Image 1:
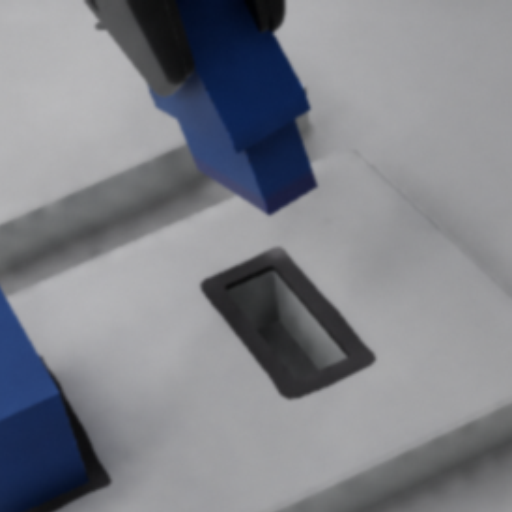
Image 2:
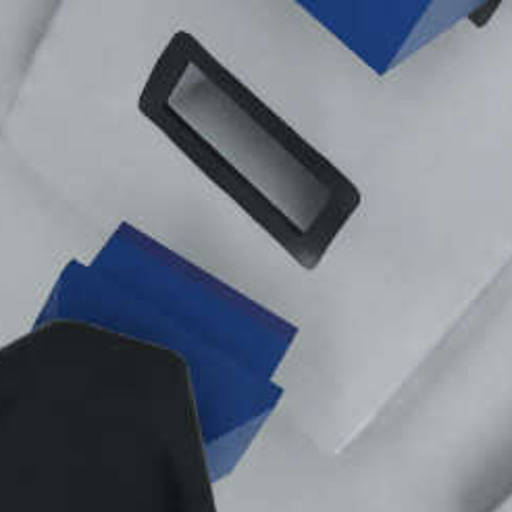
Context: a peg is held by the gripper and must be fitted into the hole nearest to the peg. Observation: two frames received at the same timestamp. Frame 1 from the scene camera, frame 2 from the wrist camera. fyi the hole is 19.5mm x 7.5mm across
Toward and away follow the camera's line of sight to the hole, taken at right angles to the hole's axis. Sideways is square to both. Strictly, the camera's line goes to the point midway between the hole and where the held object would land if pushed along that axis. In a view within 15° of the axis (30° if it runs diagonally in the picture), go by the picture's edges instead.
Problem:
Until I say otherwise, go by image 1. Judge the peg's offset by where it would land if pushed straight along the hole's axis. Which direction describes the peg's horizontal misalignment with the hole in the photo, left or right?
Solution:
Left
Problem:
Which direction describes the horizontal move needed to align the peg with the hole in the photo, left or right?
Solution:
Right
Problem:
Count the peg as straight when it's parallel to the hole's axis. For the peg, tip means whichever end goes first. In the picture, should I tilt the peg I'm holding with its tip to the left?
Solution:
Yes
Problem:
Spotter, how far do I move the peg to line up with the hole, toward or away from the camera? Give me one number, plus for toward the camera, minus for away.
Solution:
+8.4 mm
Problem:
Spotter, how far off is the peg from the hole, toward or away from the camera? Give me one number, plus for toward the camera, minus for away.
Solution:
-8.4 mm
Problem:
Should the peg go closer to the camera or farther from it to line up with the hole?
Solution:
Closer
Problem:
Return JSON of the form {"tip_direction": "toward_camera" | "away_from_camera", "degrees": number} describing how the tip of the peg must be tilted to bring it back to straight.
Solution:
{"tip_direction": "away_from_camera", "degrees": 10}
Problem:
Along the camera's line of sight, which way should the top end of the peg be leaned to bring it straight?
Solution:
Toward the camera
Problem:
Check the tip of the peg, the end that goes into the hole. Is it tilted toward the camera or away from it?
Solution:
Toward the camera
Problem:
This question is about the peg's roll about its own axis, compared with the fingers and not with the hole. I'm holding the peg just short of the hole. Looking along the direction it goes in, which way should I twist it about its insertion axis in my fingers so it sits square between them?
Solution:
Clockwise
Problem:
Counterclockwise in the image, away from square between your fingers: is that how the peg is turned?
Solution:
Yes
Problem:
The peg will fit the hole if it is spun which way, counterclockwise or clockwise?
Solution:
clockwise
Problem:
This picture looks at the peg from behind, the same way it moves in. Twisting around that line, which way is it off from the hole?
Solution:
Counterclockwise.
